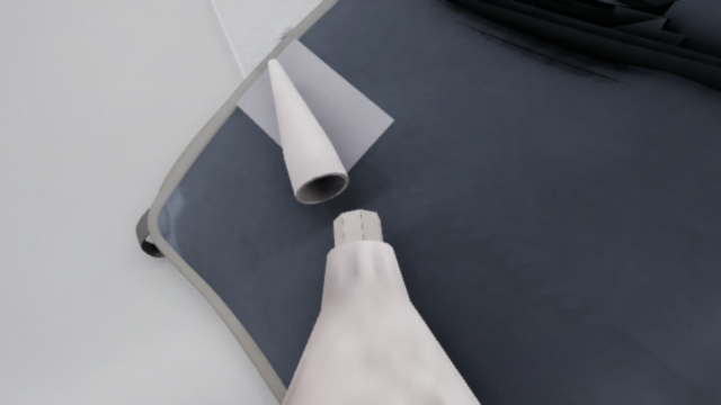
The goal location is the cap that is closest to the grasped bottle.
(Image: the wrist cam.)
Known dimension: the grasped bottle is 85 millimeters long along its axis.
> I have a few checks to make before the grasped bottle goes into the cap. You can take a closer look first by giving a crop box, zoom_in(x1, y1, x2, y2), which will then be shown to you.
zoom_in(160, 25, 540, 405)
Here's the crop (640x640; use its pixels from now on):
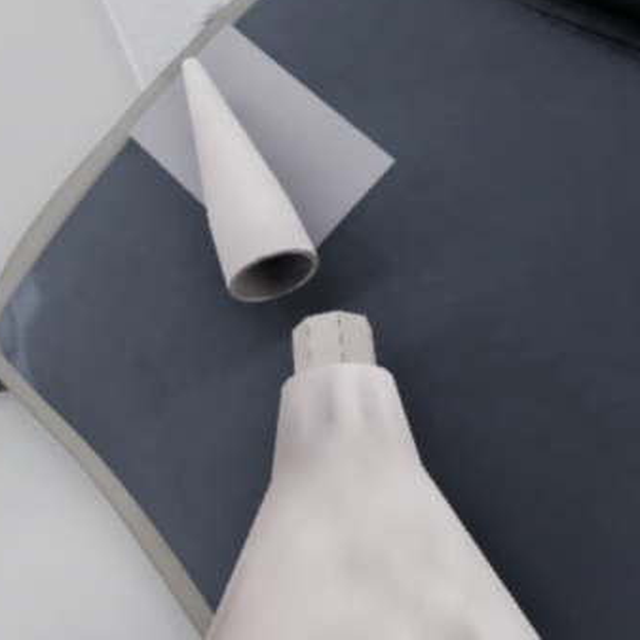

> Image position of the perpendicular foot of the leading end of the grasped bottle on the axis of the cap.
(304, 350)

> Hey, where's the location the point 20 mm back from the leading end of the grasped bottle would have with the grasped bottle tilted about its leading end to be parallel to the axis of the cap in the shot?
(386, 456)

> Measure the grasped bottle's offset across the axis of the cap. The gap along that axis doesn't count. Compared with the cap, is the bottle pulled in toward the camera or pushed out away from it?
Pulled in

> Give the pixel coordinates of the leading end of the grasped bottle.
(332, 330)

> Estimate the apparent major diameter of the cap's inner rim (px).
81

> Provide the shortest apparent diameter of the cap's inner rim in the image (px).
37

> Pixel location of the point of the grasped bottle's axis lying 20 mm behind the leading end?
(345, 464)

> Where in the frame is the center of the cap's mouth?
(274, 276)

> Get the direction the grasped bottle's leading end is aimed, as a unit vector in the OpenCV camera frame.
[-0.10, -0.87, 0.49]

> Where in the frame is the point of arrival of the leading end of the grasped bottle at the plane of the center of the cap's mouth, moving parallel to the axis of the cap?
(300, 254)

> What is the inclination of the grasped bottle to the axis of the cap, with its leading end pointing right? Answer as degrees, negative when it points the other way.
+16

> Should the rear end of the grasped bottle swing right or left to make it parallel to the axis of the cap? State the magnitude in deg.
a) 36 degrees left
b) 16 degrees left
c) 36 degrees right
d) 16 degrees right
d

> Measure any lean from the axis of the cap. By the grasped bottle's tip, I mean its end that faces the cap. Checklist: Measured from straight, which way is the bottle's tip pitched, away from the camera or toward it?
The tip is pitched 7° away from the camera.

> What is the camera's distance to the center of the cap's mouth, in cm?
9.4 cm

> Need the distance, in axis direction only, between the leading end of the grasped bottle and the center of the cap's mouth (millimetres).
14
